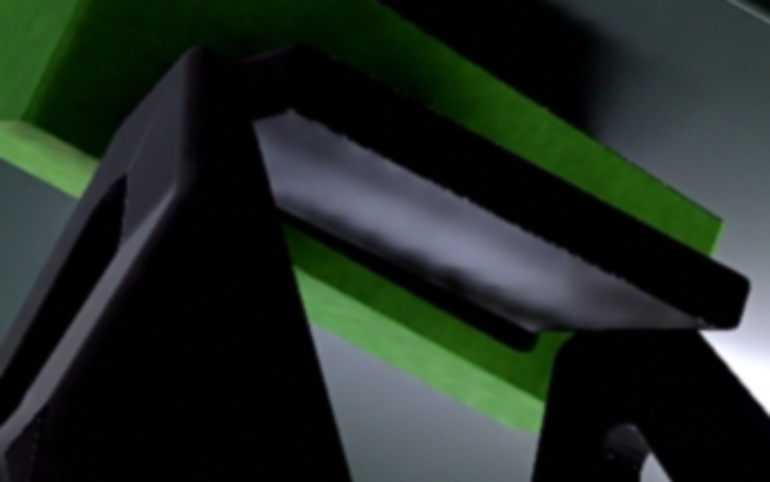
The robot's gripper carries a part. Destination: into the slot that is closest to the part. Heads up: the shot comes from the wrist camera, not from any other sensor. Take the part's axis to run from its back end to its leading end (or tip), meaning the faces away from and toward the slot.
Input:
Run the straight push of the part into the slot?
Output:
Not yet. Swing the part's back end 5° down in the image, pivoting on its leading end. Turn it 2° clockwise, as seen from its back end. Move the part 2.2 mm away from the camera. Then guide it straight in.
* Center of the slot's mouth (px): (356, 216)
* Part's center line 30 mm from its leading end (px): (511, 196)
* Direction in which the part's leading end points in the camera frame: [-0.46, 0.10, 0.88]
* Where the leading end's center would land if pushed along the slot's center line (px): (338, 215)
